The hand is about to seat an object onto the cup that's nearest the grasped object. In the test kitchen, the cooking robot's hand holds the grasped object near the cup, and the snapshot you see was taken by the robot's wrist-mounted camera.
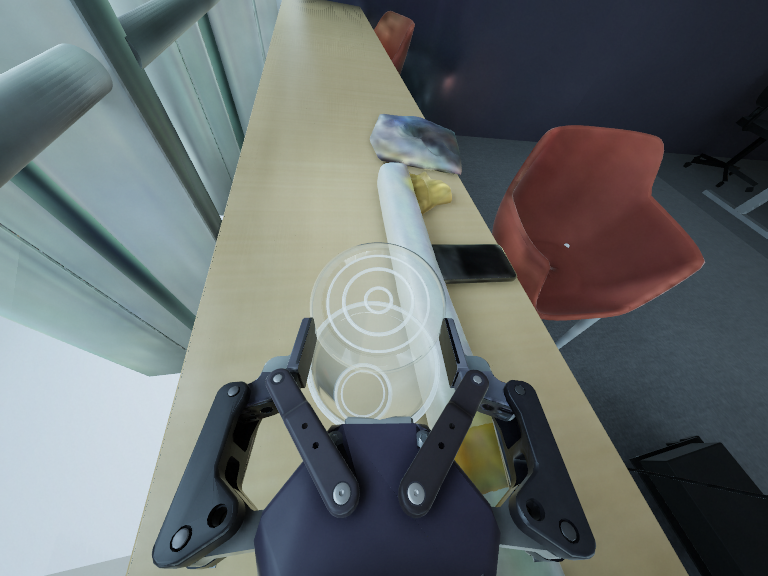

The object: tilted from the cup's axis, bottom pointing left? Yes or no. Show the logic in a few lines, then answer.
Bottom at [378, 303]
10 mm back along its center line: [378, 299]
If it were straight, that would be at [380, 296]
The difference has a component of 0.8 px left
At about 1.45 px/mm, that's 0.8 / 1.45 = 0.6 mm
Its back end leans asin(0.6 / 10) = 3° that way, so its bottom points right
Answer: no
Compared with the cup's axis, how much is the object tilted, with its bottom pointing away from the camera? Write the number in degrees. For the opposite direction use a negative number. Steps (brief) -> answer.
Bottom at [378, 303]
10 mm back along its center line: [378, 299]
If it were straight, that would be at [380, 296]
The difference has a component of 2.9 px towards the camera
At about 1.22 px/mm, that's 2.9 / 1.22 = 2.4 mm
Its back end leans asin(2.4 / 10) = 14° that way, so its bottom points away from the camera
Answer: 14
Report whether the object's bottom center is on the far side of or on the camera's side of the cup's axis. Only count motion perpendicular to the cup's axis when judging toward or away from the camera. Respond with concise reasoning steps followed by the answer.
Bottom at [378, 303], cup at [375, 357]
Gap along the axis ≈ 14.8 mm
Pushed straight on, it lands at [376, 313]
Its miss has a component of 42.6 px away from the camera
Scale that way ≈ 1.26 px/mm
Offset = 42.6 / 1.26 = 33.8 mm
Answer: far side
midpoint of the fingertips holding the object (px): [378, 313]
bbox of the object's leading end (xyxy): [310, 246, 445, 374]
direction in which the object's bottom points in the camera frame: [-0.03, 0.37, 0.93]
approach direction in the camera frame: [-0.14, 0.56, 0.82]
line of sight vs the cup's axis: 19 degrees
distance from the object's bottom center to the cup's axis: 34.8 mm
